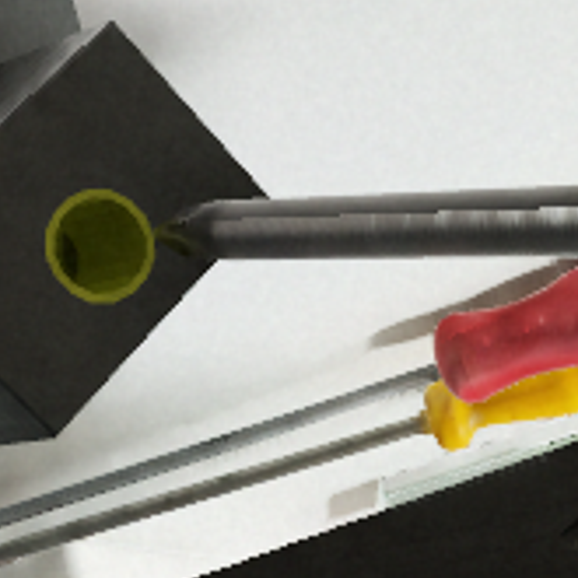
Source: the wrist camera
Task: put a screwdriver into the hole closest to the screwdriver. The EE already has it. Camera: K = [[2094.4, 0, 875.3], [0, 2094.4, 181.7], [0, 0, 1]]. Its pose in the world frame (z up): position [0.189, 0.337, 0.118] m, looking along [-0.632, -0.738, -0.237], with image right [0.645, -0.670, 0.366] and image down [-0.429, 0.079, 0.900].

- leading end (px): (153, 232)
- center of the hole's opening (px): (101, 245)
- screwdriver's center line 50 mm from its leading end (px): (457, 224)
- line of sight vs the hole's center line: 28°
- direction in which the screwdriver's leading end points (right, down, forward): [-0.72, 0.03, 0.69]
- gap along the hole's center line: 10.6 mm
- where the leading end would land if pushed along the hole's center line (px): (100, 246)
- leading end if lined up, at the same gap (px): (154, 232)

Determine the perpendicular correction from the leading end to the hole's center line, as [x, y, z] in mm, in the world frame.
[0.0, 0.0, 0.0]

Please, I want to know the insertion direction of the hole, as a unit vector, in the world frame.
[-0.95, 0.01, -0.30]

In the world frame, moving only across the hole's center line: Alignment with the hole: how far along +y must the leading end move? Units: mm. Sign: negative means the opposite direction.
0.0

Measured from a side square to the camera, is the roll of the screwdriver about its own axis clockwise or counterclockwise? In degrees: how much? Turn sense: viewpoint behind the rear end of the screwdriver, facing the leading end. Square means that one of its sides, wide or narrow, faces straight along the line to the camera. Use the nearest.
counterclockwise, 35°

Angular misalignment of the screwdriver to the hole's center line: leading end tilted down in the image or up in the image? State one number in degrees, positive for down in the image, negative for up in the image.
-6

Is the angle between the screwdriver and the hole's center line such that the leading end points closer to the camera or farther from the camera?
farther

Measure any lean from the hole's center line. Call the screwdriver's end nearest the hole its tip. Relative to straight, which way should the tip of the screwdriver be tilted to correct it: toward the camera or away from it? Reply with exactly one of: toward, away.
toward

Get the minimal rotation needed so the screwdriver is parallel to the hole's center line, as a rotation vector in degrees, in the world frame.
[1, 6, -2]
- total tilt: 6°
